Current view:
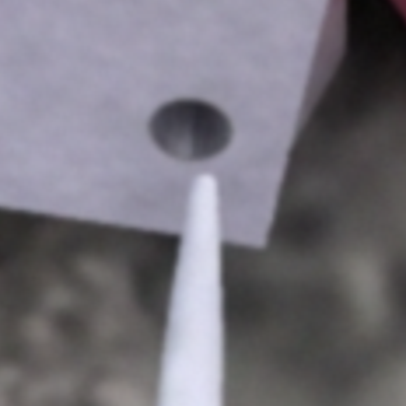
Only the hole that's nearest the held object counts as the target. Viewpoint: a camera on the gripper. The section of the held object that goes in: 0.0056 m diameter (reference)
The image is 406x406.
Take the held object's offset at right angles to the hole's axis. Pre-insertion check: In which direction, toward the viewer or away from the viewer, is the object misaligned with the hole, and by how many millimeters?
Toward the viewer, 2.8 mm
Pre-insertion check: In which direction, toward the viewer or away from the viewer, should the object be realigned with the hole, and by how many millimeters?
Away from the viewer, 2.8 mm
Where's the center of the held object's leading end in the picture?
(204, 183)
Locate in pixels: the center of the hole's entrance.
(190, 129)
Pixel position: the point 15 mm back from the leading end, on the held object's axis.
(196, 302)
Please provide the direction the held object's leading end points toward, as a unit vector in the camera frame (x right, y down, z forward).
[0.00, -0.68, 0.73]
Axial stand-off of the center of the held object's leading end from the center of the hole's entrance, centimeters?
1.03 cm
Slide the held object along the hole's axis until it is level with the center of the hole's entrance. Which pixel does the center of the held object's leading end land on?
(211, 111)
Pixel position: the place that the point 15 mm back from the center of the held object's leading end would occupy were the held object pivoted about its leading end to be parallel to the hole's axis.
(193, 299)
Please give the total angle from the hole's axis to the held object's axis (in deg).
2
